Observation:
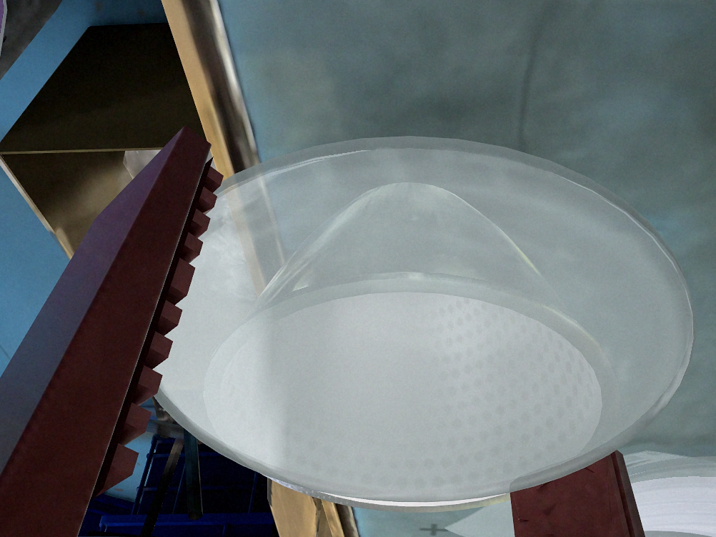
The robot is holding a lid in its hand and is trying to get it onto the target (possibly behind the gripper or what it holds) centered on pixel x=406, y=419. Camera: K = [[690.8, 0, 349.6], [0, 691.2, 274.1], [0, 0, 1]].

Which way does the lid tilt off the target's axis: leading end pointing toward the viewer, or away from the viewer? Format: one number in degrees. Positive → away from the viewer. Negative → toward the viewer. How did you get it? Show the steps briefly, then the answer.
If it were straight, the lid would be seen about 53° from end-on
It's seen about 53° from end-on
Its rear end leans 53 - 53 = 0°
Answer: 0

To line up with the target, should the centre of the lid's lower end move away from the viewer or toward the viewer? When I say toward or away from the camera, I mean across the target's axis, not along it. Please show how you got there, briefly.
Leading end at (402, 361), target at (406, 419)
Gap along the axis ≈ 5.3 mm
Pushed straight on, it lands at (402, 336)
Its miss has a component of 83.3 px toward the viewer
Scale that way ≈ 3.35 px/mm
Offset = 83.3 / 3.35 = 24.9 mm
Answer: away
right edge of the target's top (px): (617, 424)
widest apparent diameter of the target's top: 414 px
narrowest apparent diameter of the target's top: 235 px
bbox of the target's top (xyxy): [206, 276, 620, 513]
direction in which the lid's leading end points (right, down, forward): [0.06, -0.71, 0.70]
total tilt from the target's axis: 0°
